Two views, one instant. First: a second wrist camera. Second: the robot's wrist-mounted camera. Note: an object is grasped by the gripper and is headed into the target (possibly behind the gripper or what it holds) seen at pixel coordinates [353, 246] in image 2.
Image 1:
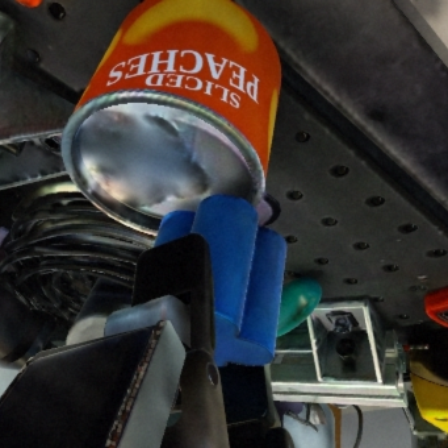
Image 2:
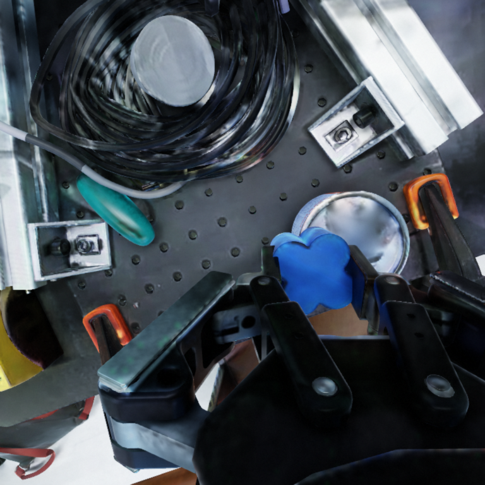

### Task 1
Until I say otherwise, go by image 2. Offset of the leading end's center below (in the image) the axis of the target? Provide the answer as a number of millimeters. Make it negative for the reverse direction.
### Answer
+8.3
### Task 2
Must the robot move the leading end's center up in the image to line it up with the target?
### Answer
yes
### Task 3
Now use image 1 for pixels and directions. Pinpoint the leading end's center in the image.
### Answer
(223, 235)
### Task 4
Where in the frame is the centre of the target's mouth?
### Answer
(160, 179)
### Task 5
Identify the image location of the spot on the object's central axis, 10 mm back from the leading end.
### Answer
(218, 259)
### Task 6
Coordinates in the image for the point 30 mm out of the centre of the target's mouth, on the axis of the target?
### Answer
(133, 257)
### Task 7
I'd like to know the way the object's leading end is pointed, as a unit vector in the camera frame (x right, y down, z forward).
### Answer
[0.22, -0.79, 0.57]
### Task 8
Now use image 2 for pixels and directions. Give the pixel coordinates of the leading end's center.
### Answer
(303, 259)
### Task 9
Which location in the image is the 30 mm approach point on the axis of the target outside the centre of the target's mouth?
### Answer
(370, 255)
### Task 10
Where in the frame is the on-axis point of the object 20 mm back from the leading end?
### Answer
(308, 267)
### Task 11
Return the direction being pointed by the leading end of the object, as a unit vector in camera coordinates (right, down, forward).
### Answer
[0.05, -0.14, 0.99]
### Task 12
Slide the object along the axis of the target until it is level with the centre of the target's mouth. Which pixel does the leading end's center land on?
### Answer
(302, 259)
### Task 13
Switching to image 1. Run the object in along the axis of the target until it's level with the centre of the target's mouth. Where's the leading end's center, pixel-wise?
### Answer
(224, 231)
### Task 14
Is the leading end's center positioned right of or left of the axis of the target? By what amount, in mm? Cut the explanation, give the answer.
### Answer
24.6 mm right
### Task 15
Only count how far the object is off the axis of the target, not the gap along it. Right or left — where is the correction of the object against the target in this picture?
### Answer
Left
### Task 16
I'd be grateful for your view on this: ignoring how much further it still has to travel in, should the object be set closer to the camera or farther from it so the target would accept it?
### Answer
closer
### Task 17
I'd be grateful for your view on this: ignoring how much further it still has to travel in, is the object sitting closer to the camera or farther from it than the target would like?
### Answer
farther
